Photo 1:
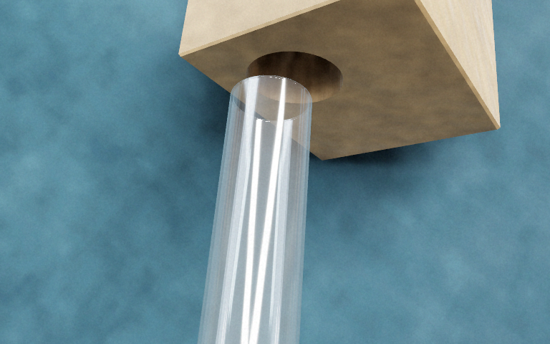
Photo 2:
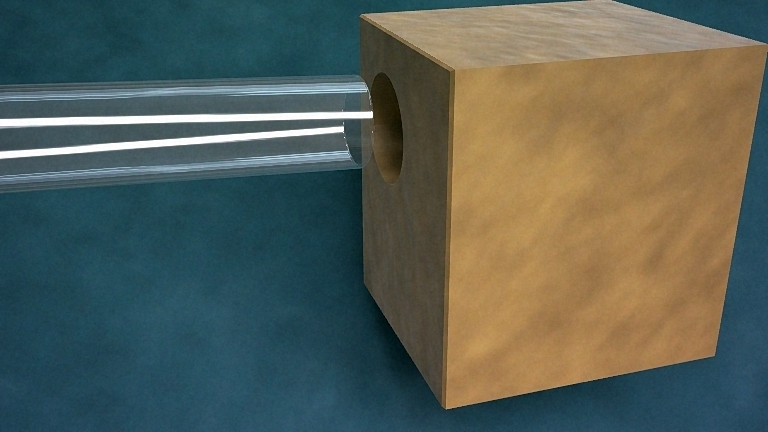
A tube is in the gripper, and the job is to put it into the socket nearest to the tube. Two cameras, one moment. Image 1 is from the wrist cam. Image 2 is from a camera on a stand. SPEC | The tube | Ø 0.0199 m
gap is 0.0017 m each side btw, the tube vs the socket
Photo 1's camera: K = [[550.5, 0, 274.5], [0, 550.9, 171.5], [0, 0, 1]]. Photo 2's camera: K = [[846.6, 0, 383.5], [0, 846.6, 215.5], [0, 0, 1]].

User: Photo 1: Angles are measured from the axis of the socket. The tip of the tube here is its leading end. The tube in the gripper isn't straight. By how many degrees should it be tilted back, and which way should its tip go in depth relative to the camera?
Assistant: 5°, tip toward the camera
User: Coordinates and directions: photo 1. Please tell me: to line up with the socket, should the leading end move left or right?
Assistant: Right
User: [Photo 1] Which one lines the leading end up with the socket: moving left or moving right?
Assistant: Right
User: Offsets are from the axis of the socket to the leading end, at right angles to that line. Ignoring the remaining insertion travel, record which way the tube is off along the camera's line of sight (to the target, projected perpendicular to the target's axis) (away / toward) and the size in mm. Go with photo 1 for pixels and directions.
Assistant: Away, 3.6 mm
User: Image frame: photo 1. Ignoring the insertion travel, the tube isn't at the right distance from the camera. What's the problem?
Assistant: It's too far from the camera.
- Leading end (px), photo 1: [271, 99]
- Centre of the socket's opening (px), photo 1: [294, 79]
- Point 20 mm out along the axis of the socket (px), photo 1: [287, 155]
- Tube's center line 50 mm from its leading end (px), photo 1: [252, 304]
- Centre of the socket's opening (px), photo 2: [385, 128]
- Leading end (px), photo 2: [358, 121]
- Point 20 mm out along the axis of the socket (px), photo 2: [290, 138]
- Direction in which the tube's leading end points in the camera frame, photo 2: [0.93, -0.09, 0.35]
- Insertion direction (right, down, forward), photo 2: [0.95, -0.12, 0.27]
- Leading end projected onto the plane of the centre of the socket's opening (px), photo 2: [376, 120]
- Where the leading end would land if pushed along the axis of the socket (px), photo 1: [272, 85]
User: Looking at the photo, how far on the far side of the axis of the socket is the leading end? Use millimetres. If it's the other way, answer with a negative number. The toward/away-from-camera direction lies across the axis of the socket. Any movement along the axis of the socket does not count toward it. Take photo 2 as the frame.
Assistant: 5.9
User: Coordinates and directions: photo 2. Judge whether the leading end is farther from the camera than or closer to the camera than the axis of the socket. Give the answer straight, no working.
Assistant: Farther
